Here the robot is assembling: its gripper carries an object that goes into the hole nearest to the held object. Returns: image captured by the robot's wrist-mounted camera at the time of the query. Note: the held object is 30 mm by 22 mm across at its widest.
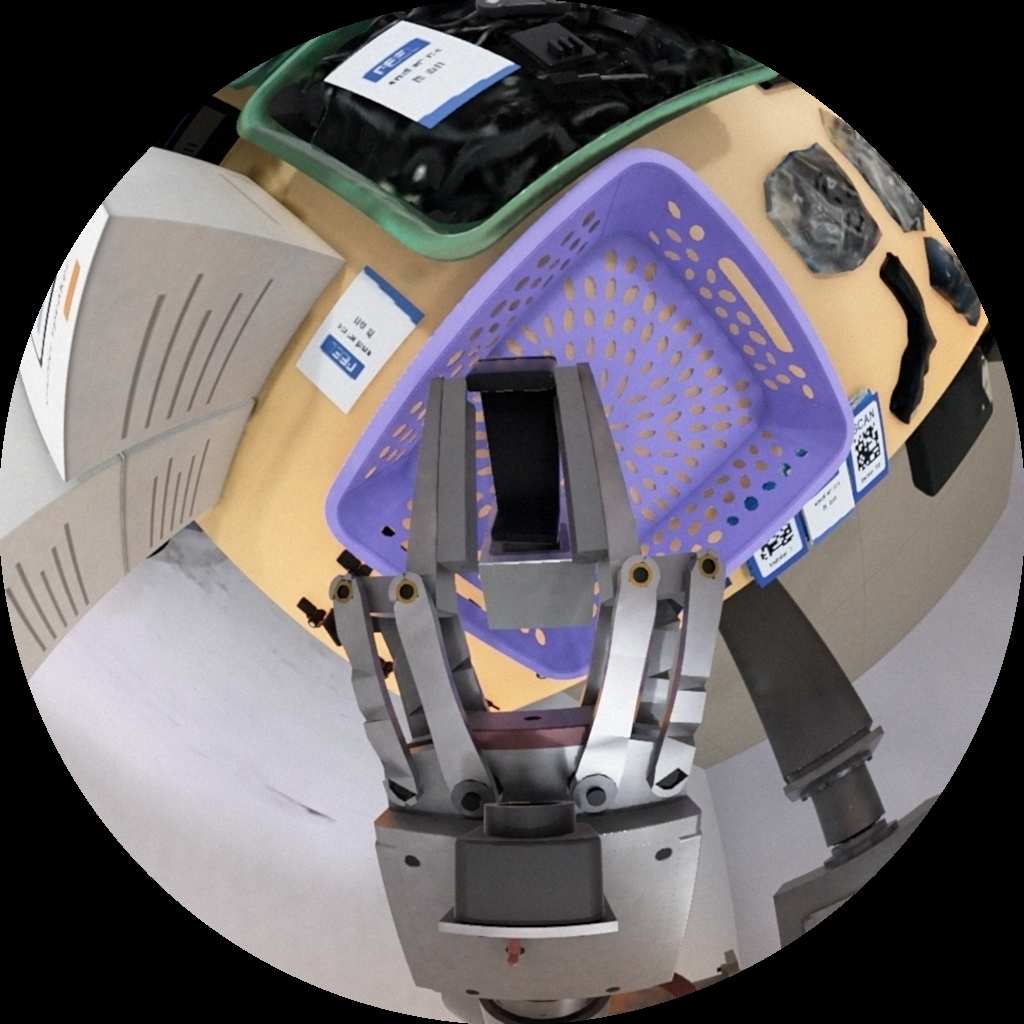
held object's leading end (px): (527, 528)
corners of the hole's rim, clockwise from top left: (500, 528), (559, 525), (563, 549), (495, 552)
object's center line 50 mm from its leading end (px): (518, 429)
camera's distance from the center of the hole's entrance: 17.1 cm
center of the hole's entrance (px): (529, 538)

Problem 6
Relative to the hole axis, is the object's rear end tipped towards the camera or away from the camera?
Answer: towards

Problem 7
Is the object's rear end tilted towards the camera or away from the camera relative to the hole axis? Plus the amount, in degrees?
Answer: towards, 12 deg
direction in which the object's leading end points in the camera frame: [0.09, 0.77, 0.63]
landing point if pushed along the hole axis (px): (528, 543)

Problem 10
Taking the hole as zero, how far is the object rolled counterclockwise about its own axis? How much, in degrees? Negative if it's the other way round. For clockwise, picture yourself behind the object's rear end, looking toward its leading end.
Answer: -7

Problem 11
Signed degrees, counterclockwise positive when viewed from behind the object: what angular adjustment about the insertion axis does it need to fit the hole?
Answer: +7
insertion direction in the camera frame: [0.09, 0.89, 0.45]
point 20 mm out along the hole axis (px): (526, 500)

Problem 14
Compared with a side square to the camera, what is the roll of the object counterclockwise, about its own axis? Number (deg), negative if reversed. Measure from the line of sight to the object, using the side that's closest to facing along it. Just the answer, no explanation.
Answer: -10

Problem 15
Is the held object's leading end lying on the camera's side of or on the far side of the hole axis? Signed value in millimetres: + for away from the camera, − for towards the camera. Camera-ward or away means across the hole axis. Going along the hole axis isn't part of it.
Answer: -4.7

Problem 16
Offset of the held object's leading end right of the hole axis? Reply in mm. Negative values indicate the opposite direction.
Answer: -0.7

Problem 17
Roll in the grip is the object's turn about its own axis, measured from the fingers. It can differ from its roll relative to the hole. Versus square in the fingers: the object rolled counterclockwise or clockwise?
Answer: clockwise
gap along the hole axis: 8.3 mm
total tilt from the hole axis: 12 deg
